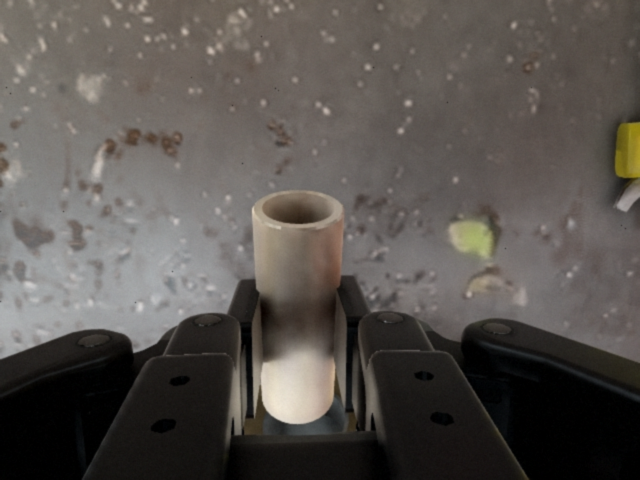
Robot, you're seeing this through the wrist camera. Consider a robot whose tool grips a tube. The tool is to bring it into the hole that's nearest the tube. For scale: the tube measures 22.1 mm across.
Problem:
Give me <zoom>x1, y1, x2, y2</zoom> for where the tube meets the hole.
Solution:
<zoom>110, 90, 500, 480</zoom>
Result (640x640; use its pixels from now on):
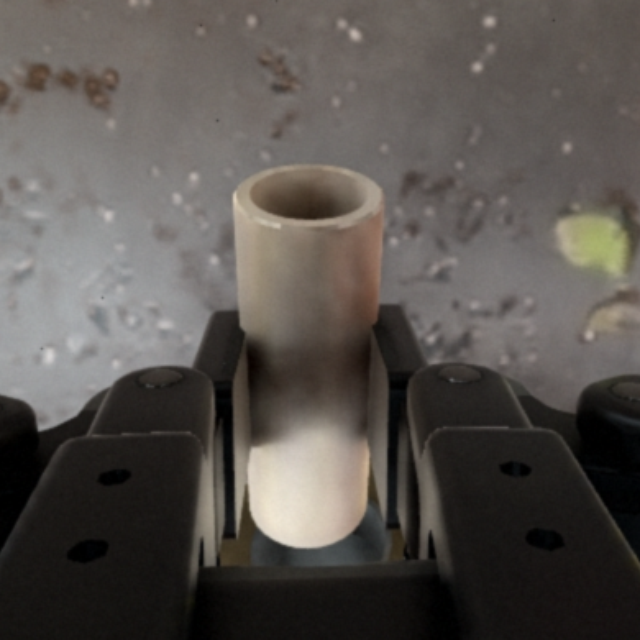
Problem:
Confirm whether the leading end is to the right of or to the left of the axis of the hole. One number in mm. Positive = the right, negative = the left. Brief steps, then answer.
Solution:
Leading end at (308, 500), hole at (320, 541)
Gap along the axis ≈ 12.3 mm
Pushed straight in, it lands at (316, 542)
Its miss has a component of 4.6 px to the left
Scale that way ≈ 5.09 px/mm
Offset = 4.6 / 5.09 = 0.9 mm
Final answer: -0.9
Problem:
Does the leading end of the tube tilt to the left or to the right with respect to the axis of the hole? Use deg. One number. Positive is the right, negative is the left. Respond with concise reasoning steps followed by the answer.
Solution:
Leading end at (308, 500)
50 mm back along its center line: (308, 275)
If it were straight, that would be at (265, 279)
The difference has a component of 43.3 px to the right
At about 6.46 px/mm, that's 43.3 / 6.46 = 6.7 mm
Its rear end leans asin(6.7 / 50) = 8° that way, so its leading end points to the left
Final answer: -8
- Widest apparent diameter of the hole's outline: 130 px
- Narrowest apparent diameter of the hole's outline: 109 px
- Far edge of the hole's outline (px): (311, 492)
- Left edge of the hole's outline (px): (256, 556)
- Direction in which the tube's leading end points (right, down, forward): [-0.03, 0.87, 0.49]
